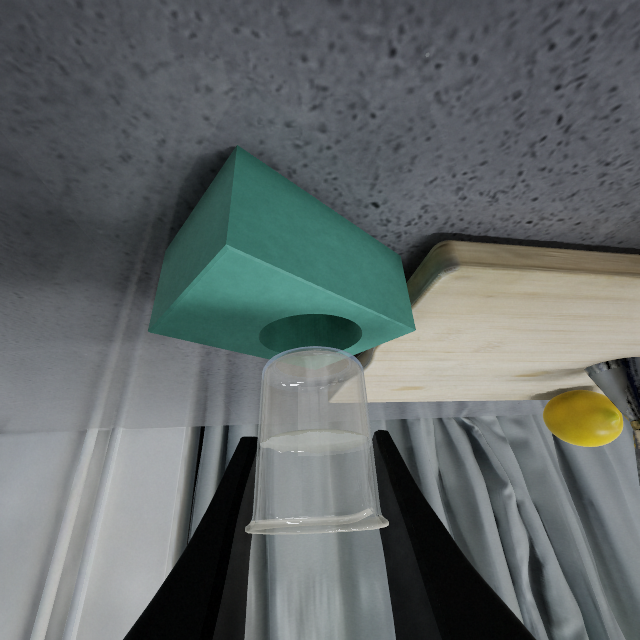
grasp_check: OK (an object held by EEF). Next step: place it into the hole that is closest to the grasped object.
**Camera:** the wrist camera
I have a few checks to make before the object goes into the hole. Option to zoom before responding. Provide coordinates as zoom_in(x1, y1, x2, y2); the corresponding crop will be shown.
zoom_in(180, 230, 500, 550)
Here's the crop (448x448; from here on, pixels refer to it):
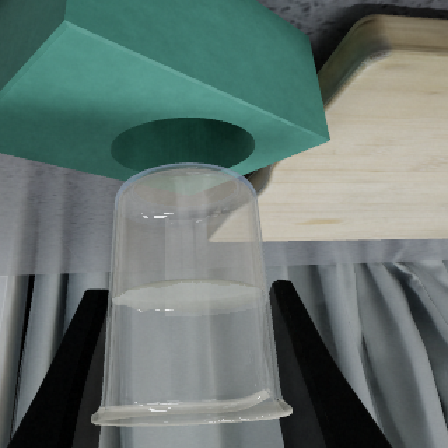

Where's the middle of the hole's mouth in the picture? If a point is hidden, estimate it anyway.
(183, 151)

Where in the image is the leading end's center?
(185, 187)

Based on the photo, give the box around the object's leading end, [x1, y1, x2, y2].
[121, 158, 249, 210]

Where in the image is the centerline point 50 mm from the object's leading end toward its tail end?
(190, 368)

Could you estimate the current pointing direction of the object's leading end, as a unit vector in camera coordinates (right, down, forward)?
[-0.04, -0.85, 0.52]

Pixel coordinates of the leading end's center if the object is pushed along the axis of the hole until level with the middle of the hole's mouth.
(184, 157)

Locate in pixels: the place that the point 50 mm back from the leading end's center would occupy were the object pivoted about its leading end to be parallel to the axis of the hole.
(193, 368)

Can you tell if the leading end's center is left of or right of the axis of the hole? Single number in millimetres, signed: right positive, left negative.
0

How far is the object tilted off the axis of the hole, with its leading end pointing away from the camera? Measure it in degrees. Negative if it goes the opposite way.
+5

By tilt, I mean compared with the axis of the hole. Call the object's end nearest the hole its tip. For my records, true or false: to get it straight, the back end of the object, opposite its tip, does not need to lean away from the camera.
False

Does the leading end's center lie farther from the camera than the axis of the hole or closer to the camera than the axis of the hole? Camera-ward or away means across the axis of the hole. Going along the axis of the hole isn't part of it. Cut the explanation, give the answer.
farther

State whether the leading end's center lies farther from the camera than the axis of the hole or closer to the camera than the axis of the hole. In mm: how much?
farther, 5 mm

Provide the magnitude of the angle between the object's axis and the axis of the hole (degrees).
5°

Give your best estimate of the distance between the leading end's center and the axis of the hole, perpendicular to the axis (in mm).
5 mm
